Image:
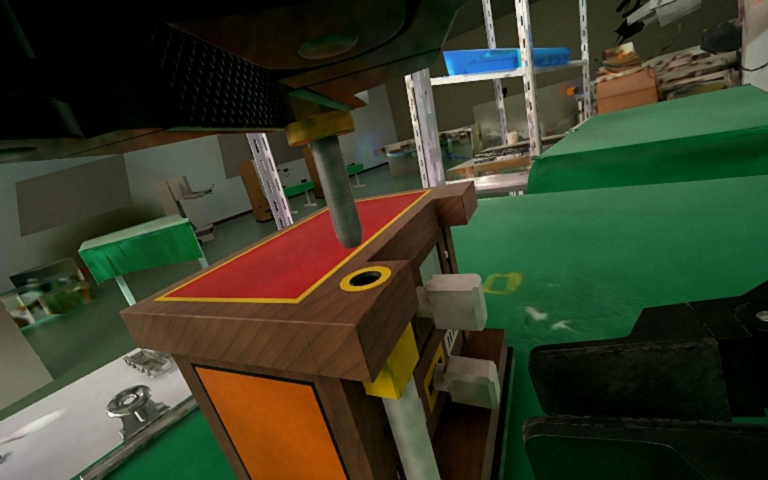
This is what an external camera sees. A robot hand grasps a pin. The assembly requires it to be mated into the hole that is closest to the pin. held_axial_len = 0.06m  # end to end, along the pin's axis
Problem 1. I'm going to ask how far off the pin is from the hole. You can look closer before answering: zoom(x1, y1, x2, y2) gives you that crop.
zoom(220, 100, 480, 360)
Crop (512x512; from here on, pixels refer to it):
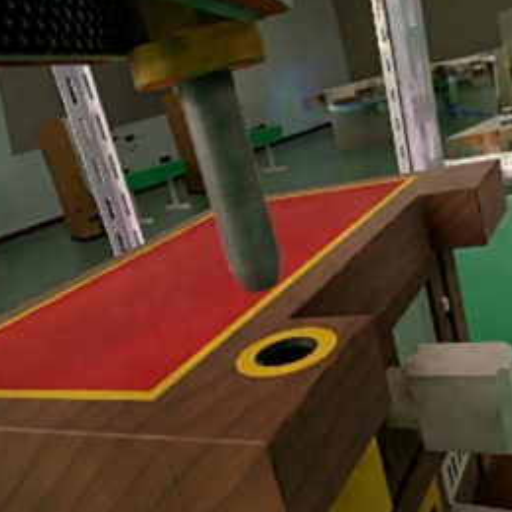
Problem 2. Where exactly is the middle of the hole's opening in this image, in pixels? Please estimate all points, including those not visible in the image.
(286, 350)
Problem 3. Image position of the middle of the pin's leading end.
(262, 287)
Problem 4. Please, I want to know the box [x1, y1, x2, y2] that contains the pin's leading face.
[241, 279, 283, 295]
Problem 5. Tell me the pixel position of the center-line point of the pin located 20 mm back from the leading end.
(213, 114)
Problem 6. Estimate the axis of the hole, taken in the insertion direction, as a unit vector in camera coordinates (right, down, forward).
[0.24, 0.93, 0.30]
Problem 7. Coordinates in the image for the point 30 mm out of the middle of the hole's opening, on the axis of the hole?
(217, 109)
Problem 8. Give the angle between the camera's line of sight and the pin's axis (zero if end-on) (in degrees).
74
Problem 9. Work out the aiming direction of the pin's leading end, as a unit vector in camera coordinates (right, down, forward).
[0.23, 0.93, 0.28]
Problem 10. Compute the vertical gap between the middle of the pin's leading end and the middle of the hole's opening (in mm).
9.8
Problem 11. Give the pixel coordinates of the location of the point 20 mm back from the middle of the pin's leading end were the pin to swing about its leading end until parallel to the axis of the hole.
(212, 114)
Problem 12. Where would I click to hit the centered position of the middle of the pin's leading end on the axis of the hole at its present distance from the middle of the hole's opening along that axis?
(265, 278)
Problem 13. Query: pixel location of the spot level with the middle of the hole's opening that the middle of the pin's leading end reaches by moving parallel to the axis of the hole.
(283, 362)
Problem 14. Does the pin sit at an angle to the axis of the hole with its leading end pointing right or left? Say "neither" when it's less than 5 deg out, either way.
neither
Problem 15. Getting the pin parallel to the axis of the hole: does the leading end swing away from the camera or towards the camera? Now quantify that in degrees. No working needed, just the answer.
1 deg away
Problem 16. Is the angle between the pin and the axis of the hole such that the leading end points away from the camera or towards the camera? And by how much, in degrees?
1 deg towards
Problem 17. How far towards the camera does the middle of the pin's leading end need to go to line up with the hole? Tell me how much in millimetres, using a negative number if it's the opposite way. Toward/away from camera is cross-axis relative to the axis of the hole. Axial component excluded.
-3.2
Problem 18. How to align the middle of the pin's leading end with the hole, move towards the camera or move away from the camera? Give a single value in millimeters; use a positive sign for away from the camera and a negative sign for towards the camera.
+3.2
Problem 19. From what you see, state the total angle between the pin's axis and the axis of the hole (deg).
1
